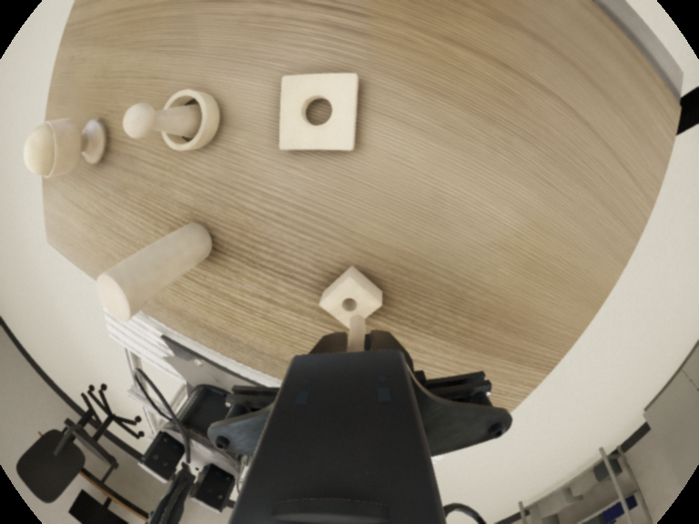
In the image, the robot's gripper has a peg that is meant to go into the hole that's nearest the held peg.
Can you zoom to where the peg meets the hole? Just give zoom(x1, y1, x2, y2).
zoom(300, 280, 400, 380)
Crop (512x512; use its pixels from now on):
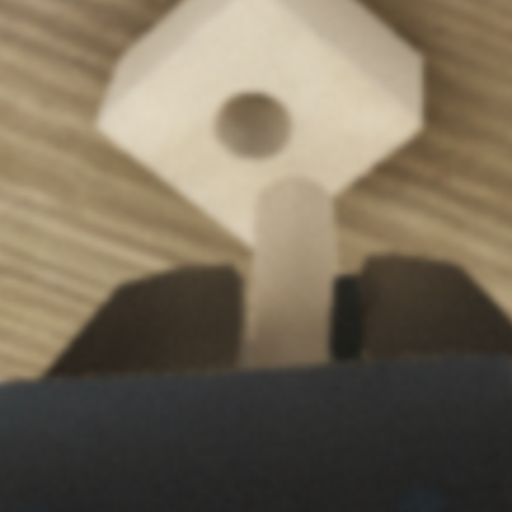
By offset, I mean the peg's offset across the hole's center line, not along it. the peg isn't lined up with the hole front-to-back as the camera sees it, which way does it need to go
back, away from the camera
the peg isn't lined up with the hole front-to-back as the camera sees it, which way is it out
forward, toward the camera
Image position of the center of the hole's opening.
(253, 127)
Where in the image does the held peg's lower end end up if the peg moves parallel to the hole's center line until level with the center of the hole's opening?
(306, 115)
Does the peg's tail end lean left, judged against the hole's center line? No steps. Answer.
No
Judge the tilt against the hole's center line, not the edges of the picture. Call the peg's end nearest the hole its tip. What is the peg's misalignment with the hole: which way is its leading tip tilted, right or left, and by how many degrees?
Left, 5 degrees
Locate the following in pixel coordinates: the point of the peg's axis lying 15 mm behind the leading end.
(295, 287)
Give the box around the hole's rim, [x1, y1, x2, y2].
[214, 94, 292, 159]
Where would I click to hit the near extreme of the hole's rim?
(258, 95)
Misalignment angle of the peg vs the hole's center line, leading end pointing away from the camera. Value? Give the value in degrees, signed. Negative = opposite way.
+1
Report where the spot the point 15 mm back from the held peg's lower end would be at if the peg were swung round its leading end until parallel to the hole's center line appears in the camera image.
(282, 287)
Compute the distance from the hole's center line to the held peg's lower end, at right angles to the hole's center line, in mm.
7
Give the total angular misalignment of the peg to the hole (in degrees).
5
